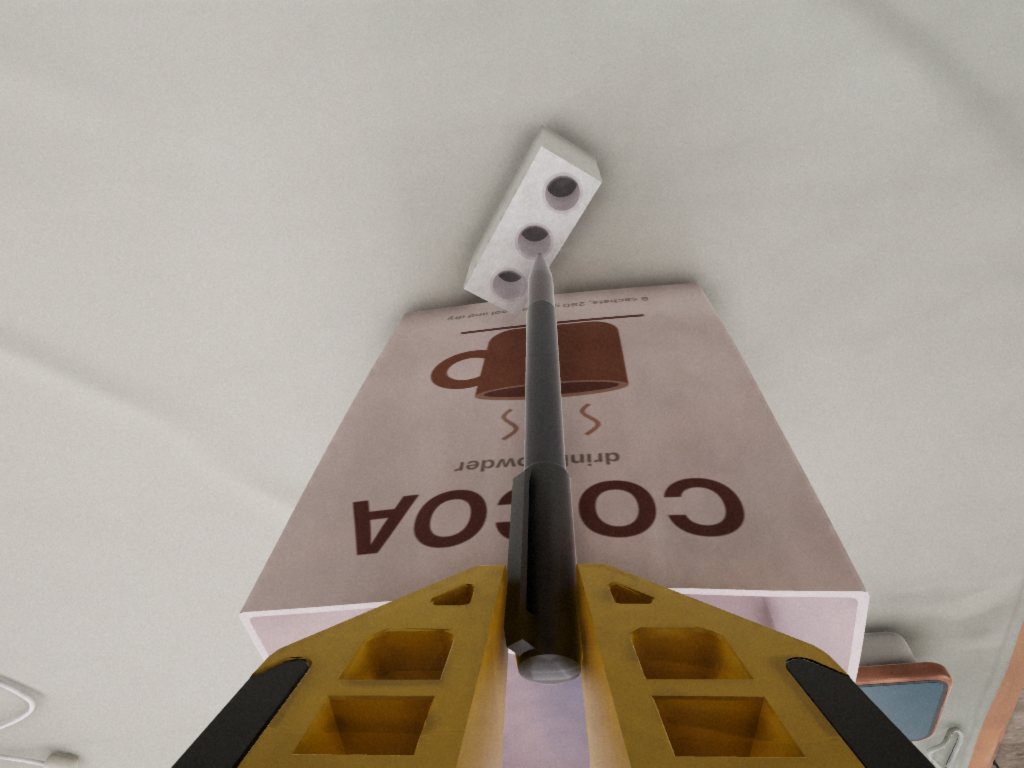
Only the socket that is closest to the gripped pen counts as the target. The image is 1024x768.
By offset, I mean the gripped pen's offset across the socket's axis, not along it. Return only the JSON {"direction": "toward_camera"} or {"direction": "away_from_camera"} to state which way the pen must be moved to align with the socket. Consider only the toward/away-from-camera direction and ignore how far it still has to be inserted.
{"direction": "toward_camera"}
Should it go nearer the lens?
Yes
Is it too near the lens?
No
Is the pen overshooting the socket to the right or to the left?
right
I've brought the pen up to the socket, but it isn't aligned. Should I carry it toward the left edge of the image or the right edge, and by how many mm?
The left edge, 2 mm
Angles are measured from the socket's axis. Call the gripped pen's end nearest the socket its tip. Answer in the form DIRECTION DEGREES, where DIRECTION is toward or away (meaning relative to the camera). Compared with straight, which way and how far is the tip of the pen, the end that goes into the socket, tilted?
toward 4
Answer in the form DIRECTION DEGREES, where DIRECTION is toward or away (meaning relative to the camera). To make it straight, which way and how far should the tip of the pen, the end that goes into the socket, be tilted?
away 4
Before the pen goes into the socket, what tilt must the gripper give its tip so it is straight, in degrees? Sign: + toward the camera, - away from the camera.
-4°
